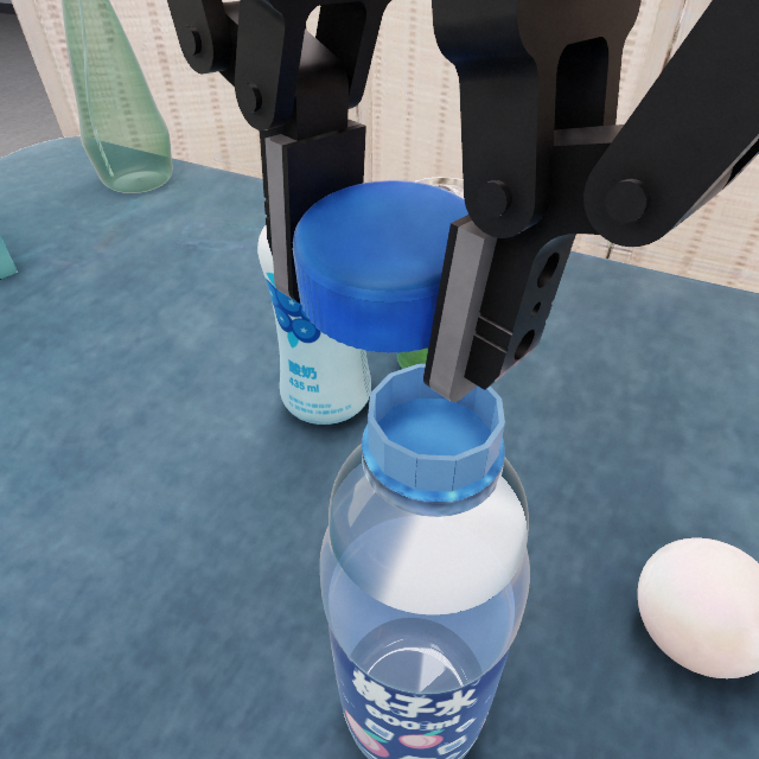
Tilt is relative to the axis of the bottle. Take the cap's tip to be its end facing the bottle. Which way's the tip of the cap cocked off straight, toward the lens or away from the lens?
Away

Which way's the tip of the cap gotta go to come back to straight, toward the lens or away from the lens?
Toward

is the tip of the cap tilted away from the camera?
yes

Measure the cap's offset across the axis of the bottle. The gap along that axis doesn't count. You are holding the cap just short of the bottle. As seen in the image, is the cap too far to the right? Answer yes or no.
No

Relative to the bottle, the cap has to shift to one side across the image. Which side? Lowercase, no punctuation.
right

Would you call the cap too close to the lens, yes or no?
No
